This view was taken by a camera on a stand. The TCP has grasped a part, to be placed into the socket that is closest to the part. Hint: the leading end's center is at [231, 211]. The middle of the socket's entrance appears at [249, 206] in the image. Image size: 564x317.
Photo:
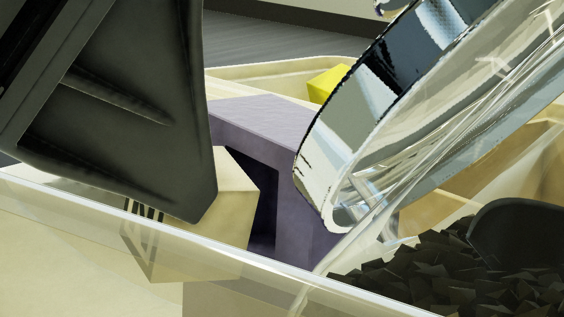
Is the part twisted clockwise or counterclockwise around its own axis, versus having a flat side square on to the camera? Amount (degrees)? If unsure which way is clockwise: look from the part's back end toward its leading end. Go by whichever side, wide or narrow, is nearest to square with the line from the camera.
clockwise, 30°
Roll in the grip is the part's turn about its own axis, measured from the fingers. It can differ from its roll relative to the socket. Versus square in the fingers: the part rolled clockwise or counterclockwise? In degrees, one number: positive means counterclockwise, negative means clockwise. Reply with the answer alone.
-1
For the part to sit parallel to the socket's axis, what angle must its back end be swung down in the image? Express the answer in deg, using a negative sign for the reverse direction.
7
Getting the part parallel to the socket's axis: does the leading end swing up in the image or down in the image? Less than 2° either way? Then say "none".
up
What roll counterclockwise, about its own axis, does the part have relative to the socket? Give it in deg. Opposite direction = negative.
-12
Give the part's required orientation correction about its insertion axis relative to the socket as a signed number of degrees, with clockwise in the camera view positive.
-12°
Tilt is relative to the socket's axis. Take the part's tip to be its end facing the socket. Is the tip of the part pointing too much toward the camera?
Yes
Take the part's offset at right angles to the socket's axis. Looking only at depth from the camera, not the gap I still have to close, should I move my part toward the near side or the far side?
Toward the near side.
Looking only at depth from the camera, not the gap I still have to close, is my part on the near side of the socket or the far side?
It's on the far side.
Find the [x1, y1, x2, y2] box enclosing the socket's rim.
[221, 144, 279, 270]
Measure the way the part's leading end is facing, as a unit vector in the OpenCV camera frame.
[0.88, 0.00, 0.47]
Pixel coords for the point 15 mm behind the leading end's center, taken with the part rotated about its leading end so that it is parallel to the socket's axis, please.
[189, 218]
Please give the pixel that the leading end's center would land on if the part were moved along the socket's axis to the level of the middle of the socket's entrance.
[245, 209]
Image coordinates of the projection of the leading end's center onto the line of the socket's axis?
[235, 209]
